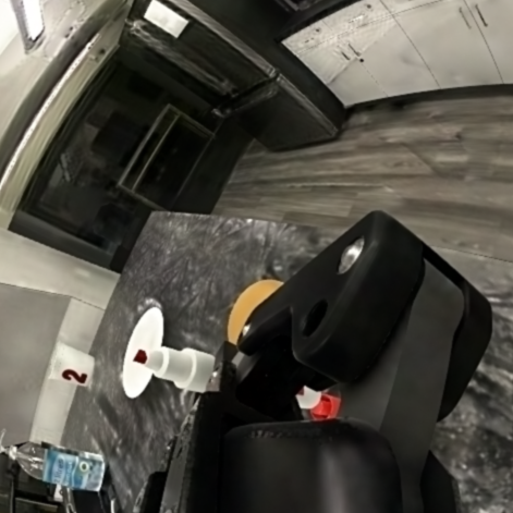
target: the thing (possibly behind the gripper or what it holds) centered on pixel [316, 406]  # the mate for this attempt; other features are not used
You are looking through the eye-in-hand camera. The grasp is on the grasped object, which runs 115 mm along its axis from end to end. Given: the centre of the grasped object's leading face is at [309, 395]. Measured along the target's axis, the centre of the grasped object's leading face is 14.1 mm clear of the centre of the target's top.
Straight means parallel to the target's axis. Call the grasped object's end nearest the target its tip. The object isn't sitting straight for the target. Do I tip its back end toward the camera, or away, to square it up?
Away
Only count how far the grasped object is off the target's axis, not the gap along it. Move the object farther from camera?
Yes
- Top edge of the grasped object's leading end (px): [312, 381]
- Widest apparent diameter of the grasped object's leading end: 27 px
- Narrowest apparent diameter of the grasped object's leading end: 23 px
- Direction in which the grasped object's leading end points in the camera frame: [0.64, 0.35, 0.68]
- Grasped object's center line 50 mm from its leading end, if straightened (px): [247, 379]
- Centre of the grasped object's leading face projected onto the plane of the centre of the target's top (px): [323, 398]
